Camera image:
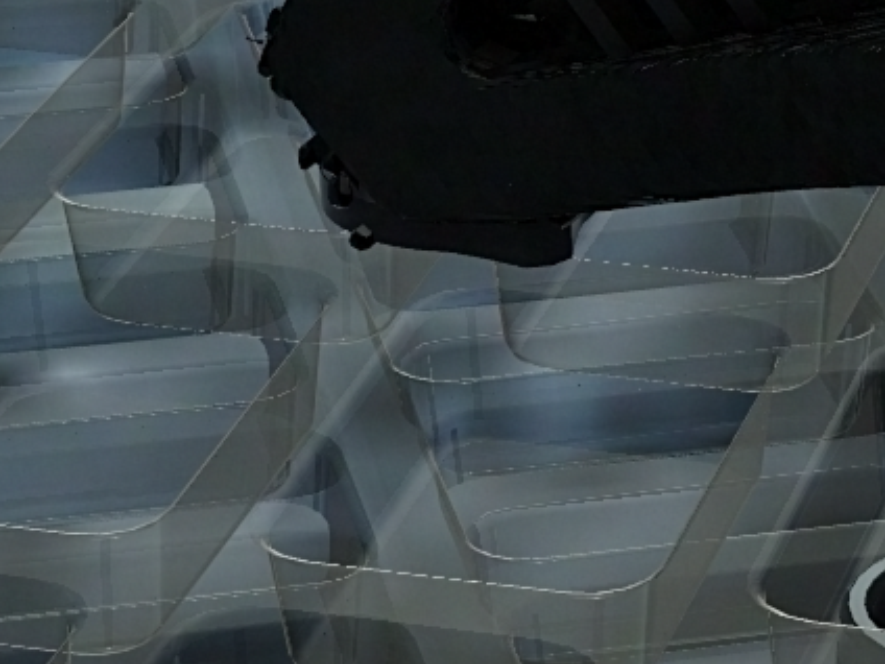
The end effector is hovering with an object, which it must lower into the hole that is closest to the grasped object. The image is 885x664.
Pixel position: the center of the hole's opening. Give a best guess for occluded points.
(530, 432)
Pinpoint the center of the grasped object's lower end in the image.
(462, 194)
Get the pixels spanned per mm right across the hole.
14.9
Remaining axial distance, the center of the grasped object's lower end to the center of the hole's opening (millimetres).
13.3 mm
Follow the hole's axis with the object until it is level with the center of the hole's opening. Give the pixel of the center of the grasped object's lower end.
(468, 374)
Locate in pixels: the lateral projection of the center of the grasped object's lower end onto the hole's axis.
(525, 249)
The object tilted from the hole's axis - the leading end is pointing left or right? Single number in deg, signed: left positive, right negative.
0
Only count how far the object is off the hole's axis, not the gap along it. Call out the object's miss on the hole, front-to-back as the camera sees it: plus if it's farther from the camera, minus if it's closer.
+9.3 mm
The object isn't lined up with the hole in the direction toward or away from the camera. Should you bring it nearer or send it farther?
Nearer
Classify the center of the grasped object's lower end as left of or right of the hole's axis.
Left
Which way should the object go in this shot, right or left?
It should go right.
